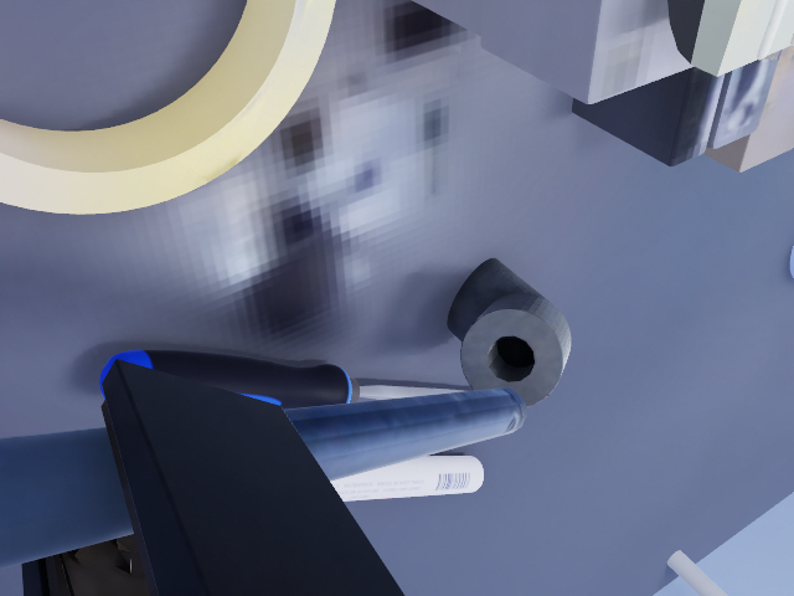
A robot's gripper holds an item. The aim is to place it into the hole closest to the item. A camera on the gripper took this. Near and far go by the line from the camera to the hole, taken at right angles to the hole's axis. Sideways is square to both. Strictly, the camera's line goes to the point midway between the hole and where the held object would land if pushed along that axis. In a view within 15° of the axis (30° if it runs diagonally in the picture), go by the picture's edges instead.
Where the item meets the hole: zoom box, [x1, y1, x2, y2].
[380, 300, 630, 550]
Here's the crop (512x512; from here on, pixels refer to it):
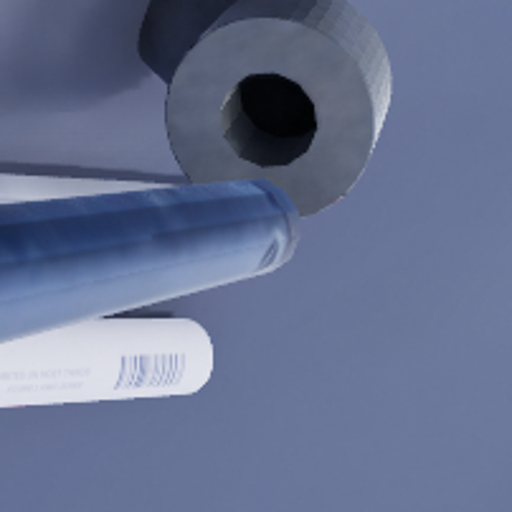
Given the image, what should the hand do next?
Tilt the item's tail end 15° right and 8° away from the camera, pivoting on its leading end. Shift the item 6 mm left and 8 mm towards the camera. Then guide it straight in.
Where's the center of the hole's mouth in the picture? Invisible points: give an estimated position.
[268, 120]
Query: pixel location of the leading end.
[255, 225]
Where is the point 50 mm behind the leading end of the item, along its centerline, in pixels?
[123, 249]
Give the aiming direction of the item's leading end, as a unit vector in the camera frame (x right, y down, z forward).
[0.45, 0.07, 0.89]
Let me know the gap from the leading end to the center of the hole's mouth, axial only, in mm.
22 mm
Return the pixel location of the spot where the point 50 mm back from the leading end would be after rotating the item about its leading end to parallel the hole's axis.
[187, 356]
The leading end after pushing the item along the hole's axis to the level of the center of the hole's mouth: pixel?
[277, 183]
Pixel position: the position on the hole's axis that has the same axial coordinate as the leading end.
[245, 157]
